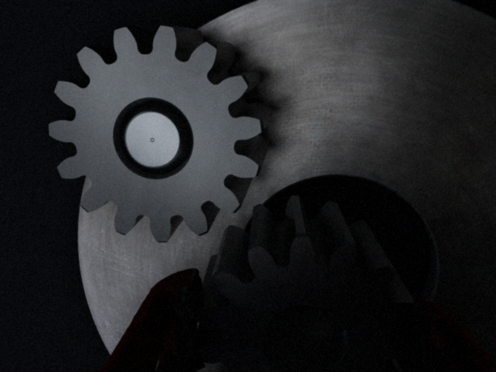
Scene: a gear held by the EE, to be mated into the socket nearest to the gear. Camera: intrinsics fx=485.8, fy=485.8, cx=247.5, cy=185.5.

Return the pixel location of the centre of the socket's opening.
(334, 271)

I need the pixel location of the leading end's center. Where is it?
(297, 282)

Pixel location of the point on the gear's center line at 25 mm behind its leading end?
(304, 341)

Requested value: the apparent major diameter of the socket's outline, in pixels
200 px

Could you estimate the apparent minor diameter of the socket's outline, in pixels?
179 px

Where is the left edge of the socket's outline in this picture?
(236, 274)

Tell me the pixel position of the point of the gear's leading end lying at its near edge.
(291, 195)

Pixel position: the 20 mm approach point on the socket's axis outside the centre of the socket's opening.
(340, 311)

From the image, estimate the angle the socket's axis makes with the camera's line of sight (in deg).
25.5°

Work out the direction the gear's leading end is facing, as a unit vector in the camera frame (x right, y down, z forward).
[0.05, -0.25, 0.97]

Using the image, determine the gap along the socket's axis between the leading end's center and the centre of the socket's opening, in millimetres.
11 mm

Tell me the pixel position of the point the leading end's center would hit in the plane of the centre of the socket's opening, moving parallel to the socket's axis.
(298, 262)

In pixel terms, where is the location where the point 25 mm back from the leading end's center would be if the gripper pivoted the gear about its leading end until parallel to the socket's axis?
(295, 343)

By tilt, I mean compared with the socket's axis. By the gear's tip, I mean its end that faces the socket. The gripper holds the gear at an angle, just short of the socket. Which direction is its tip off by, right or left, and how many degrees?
Left, 3.7 degrees

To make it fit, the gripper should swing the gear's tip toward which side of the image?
Right

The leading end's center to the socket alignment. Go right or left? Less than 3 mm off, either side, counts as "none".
Right

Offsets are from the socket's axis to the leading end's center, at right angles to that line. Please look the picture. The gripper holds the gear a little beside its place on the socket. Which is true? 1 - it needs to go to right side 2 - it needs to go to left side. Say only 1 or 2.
1

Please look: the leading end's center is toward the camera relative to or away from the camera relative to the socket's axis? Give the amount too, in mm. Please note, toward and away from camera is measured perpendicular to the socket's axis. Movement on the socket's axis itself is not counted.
Toward, 3 mm

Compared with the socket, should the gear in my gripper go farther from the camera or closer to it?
It should go farther from the camera.
